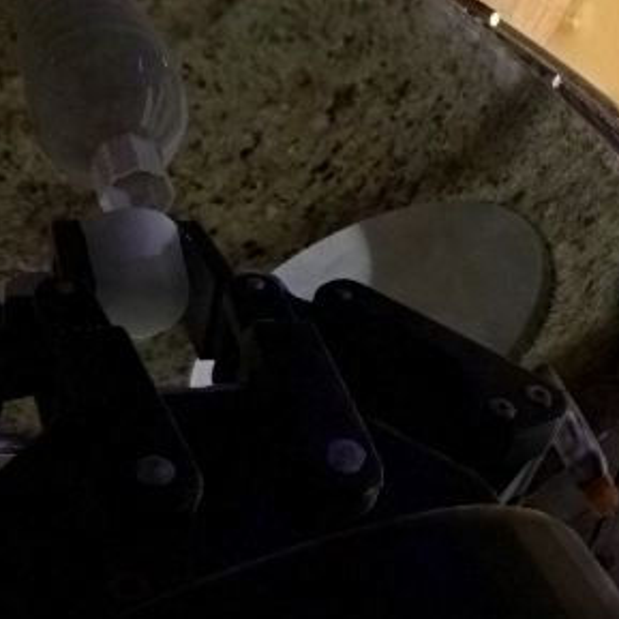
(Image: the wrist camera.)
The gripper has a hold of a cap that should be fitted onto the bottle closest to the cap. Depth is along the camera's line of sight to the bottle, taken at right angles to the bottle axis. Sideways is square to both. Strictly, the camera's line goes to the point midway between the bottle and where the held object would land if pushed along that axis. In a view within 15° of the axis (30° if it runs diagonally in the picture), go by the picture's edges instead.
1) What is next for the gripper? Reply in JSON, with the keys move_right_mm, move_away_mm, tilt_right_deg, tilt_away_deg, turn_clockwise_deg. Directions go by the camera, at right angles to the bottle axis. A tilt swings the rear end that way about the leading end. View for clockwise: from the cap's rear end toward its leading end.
{"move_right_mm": 6.6, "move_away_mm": 3.8, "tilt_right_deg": 4, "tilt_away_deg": -8, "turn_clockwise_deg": 0}
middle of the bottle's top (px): [138, 198]
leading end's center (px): [126, 243]
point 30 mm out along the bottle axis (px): [159, 268]
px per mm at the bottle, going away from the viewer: 2.7
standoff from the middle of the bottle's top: 21.5 mm
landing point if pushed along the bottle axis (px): [113, 195]
